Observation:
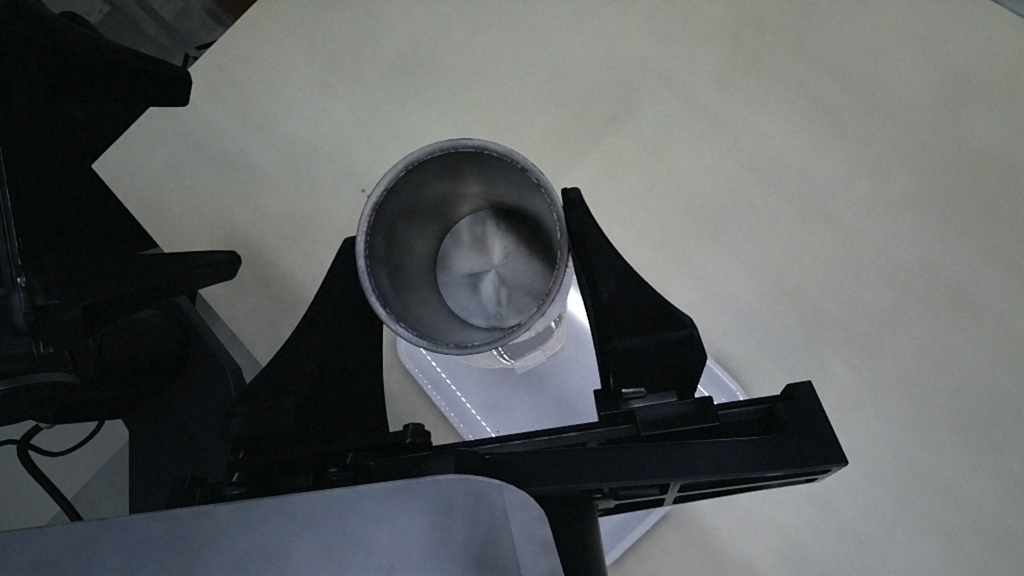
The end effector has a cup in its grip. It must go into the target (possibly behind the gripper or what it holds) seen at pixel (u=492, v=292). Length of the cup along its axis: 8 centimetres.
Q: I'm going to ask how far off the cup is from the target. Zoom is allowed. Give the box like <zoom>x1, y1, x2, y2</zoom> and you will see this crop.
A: <zoom>350, 120, 650, 420</zoom>
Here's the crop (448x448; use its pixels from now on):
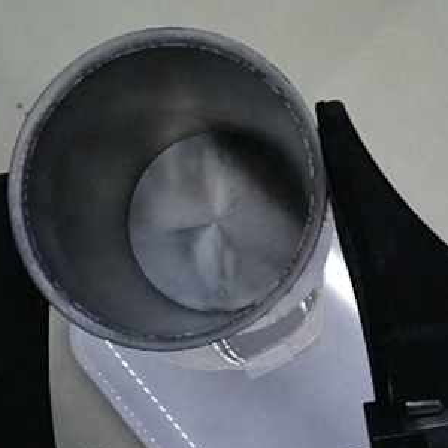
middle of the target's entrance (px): [213, 257]
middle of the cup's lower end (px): [223, 225]
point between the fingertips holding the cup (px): [171, 166]
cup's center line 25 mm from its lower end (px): [209, 216]
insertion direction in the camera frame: [0.13, 0.18, 0.97]
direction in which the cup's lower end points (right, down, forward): [0.14, 0.07, 0.99]
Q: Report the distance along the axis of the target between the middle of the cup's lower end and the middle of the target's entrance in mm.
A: Can't tell exactly from nearly end-on: probably 20 to 47 mm. A look from the side would help.
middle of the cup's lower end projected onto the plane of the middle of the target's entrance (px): [237, 244]
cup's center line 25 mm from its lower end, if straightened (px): [210, 207]
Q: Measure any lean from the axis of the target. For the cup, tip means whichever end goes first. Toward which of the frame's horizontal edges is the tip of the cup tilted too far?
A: Toward the top edge
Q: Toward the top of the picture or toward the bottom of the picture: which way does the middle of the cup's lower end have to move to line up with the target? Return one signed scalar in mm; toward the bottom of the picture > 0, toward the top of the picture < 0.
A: 4.3
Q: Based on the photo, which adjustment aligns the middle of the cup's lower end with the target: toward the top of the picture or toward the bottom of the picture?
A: down
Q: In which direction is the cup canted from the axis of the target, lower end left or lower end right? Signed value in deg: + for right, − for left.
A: 1
